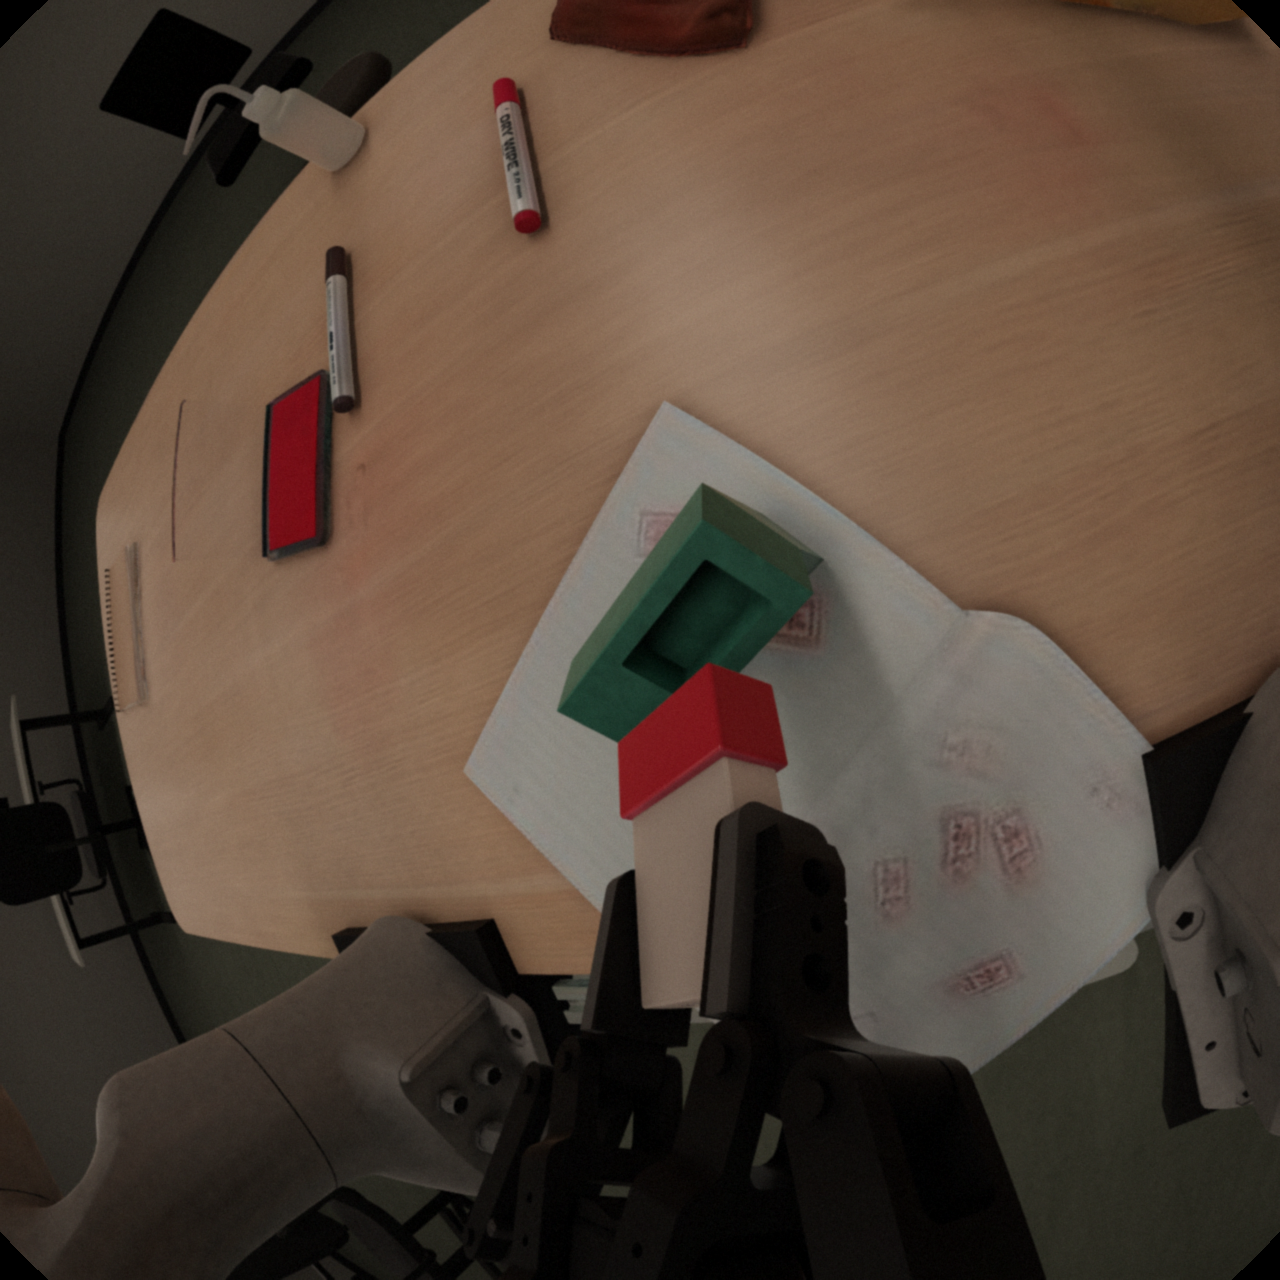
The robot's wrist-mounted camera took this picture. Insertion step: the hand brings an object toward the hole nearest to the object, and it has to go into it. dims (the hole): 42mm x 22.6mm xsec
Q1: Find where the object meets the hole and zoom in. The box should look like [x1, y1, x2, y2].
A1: [450, 380, 1010, 940]
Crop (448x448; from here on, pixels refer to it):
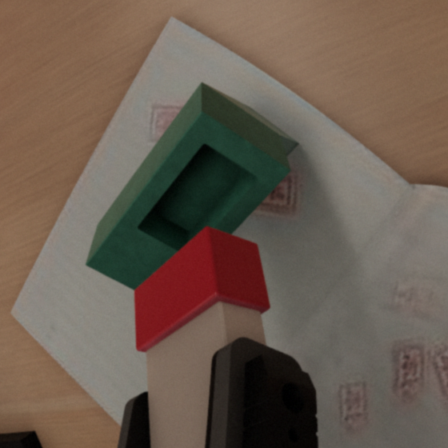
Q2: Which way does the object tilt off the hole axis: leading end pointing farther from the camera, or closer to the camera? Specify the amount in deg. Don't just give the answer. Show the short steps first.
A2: If it were straight, the object would be seen about 42° from end-on
It's seen about 58° from end-on
Its rear end leans 58 - 42 = 16° farther from the camera, so its leading end points closer to the camera
So: 16 degrees closer
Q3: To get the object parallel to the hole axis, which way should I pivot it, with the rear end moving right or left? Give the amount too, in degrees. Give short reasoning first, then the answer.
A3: Leading end at (192, 267)
30 mm back along its center line: (203, 364)
If it were straight, that would be at (189, 348)
The difference has a component of 15.4 px right
At about 3.94 px/mm, that's 15.4 / 3.94 = 3.9 mm
Its rear end leans asin(3.9 / 30) = 7° that way, so its leading end points left
So: 7 degrees left
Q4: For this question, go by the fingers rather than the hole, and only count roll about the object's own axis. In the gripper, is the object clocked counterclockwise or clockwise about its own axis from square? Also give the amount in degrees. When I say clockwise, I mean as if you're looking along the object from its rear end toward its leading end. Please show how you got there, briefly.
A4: Across its leading end, its midline runs from (166, 260) to (217, 275)
Square in the fingers, that would run from (166, 260) to (217, 274)
So it's rolled about 1° clockwise
So: 1 degree clockwise
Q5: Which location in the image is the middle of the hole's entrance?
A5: (195, 204)
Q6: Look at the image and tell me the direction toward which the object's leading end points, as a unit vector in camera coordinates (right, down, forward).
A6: [-0.05, -0.77, 0.63]
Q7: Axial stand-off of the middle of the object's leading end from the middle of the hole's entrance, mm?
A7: 32.4 mm
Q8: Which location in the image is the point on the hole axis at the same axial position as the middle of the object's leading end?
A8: (193, 266)
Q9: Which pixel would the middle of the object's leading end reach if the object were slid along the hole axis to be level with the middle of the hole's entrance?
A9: (194, 205)
